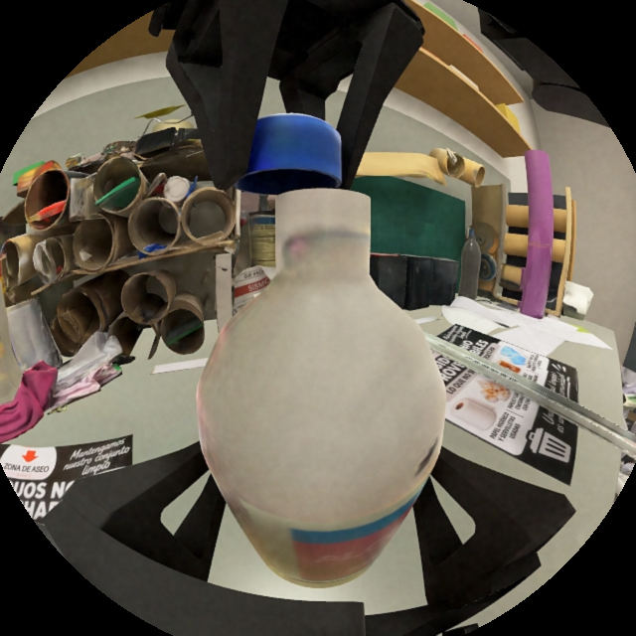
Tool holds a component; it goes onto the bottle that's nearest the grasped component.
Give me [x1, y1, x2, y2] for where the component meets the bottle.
[170, 30, 420, 280]
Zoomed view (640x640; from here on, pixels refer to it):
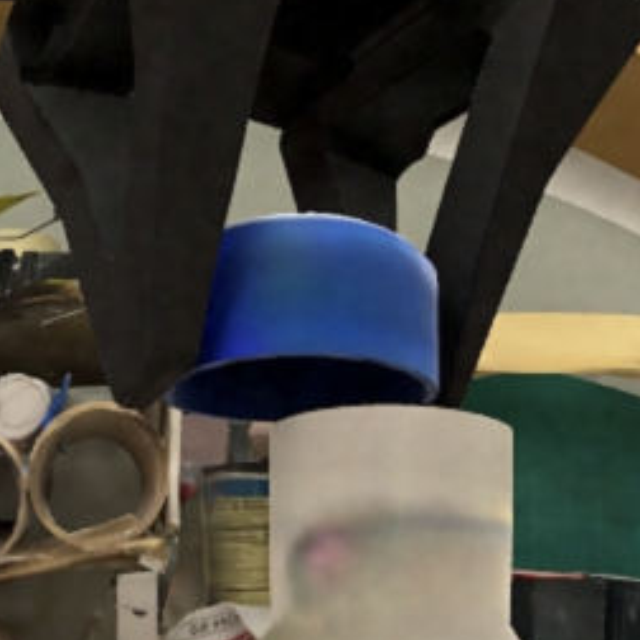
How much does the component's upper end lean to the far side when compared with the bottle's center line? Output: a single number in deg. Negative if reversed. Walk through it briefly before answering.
Leading end at x=299, y=395
10 mm back along its center line: x=301, y=310
If it were straight, that would be at x=300, y=309
The difference has a component of 0.6 px to the far side
At about 3.38 px/mm, that's 0.6 / 3.38 = 0.2 mm
Its upper end leans asin(0.2 / 10) = 1° that way, so its leading end points to the near side
Final answer: +1
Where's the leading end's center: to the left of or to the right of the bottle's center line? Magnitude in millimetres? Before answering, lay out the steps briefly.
Leading end at x=299, y=395, bottle at x=391, y=431
Gap along the axis ≈ 4.4 mm
Pushed straight on, it lands at x=298, y=435
Its miss has a component of 92.2 px left
Scale that way ≈ 9.92 px/mm
Offset = 92.2 / 9.92 = 9.3 mm
Final answer: left, 9.3 mm
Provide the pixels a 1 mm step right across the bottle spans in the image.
10.0
